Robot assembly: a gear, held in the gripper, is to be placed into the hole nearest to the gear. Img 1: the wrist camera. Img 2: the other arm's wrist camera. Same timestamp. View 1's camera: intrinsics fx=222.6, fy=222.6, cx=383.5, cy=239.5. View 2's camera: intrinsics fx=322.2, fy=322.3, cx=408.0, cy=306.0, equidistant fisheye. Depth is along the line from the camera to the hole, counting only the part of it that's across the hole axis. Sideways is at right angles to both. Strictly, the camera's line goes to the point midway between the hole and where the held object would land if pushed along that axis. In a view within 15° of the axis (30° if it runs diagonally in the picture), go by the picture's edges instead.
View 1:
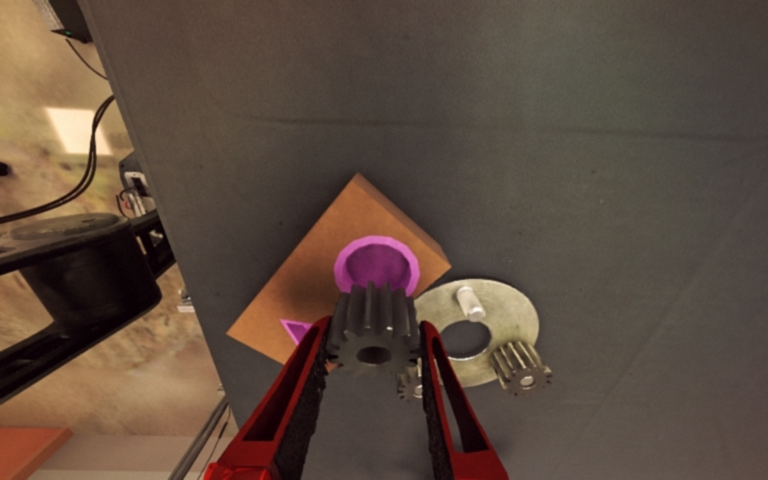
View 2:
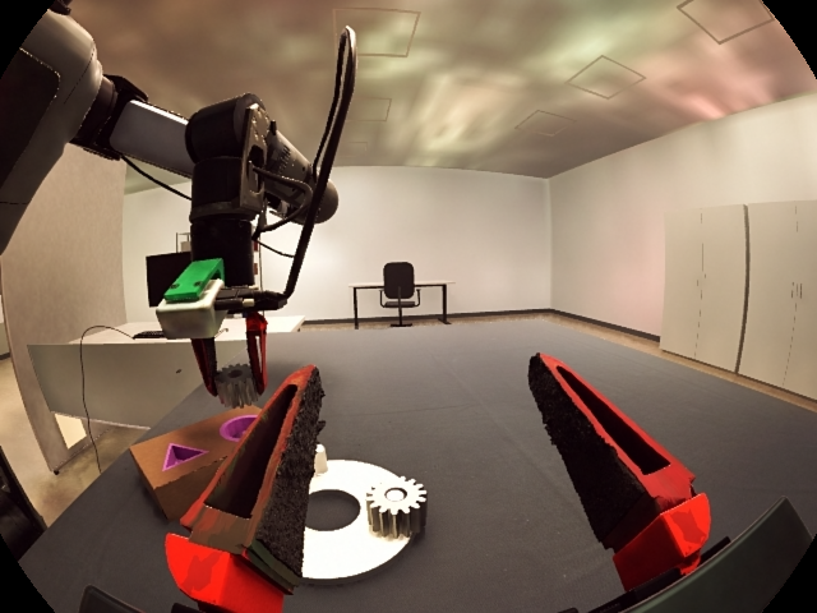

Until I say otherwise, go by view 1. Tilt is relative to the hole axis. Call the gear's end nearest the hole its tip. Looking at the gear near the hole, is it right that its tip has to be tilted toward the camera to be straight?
No
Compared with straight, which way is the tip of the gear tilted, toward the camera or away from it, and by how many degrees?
Toward the camera, 11°
